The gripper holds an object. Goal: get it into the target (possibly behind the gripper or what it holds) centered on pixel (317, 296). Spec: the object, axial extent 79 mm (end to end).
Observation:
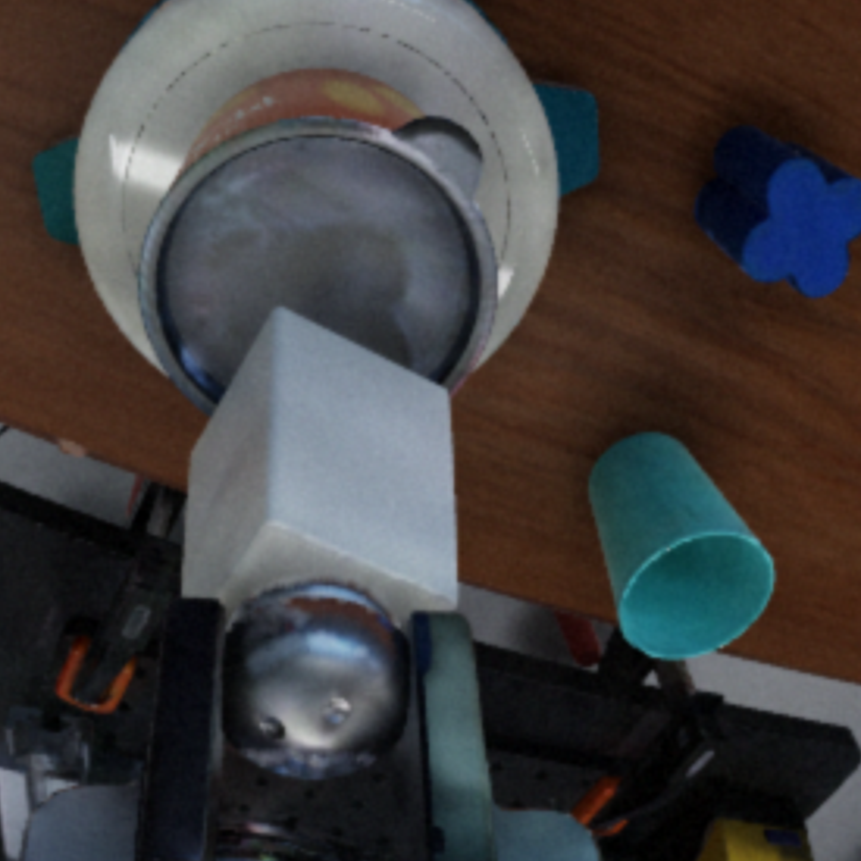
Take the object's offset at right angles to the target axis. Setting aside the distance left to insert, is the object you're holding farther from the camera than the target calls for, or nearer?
Farther

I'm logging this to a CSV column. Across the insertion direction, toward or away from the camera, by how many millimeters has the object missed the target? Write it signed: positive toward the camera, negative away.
-22.3

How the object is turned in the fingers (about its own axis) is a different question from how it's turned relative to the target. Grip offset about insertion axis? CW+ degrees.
+24°

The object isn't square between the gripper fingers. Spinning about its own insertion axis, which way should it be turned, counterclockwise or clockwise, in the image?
counterclockwise

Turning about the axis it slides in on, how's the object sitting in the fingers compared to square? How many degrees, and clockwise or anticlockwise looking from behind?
24 degrees clockwise

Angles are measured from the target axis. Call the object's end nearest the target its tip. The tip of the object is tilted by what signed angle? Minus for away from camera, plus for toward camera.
-2°
